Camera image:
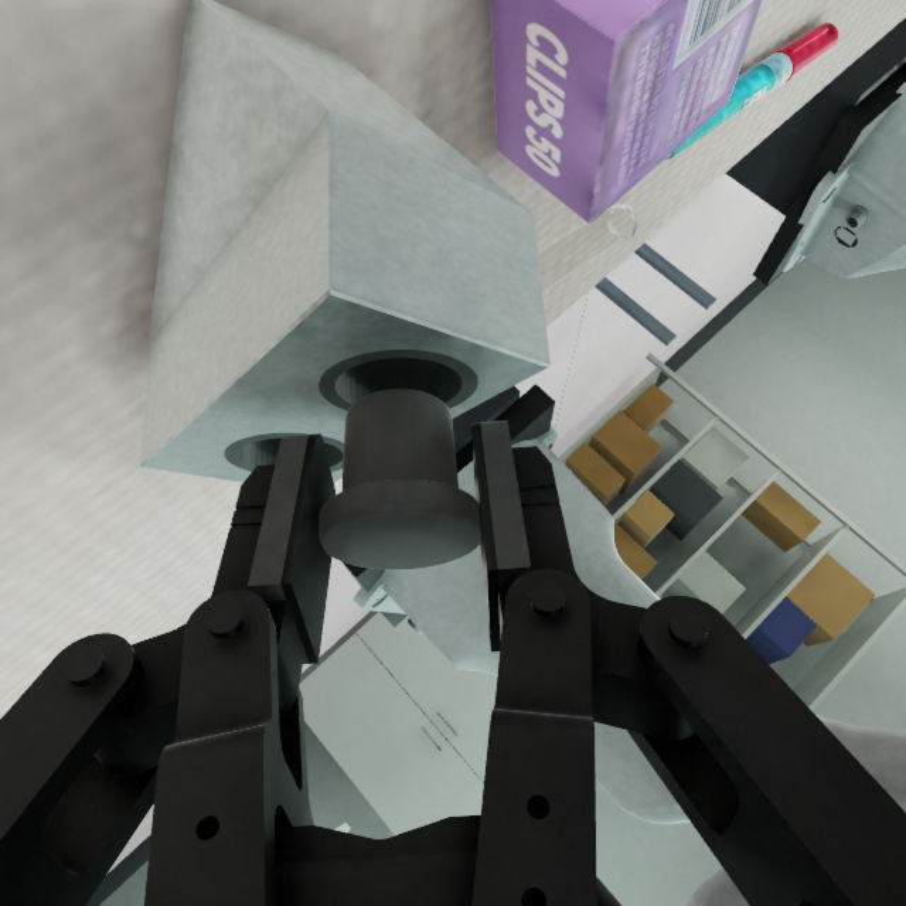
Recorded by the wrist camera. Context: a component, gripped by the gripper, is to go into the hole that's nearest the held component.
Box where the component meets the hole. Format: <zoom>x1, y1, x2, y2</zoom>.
<zoom>270, 280, 550, 560</zoom>
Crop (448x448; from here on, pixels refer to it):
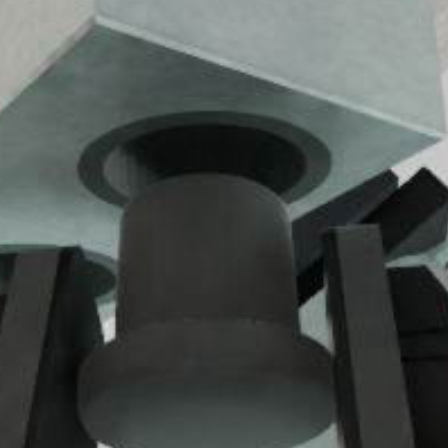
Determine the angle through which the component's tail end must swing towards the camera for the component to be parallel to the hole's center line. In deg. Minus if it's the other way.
-9
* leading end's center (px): (205, 215)
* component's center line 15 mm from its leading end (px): (207, 322)
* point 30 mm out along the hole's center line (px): (213, 399)
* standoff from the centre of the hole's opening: 6.3 mm
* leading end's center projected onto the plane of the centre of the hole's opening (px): (203, 170)
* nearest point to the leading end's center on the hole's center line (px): (207, 216)
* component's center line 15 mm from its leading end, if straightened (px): (209, 329)
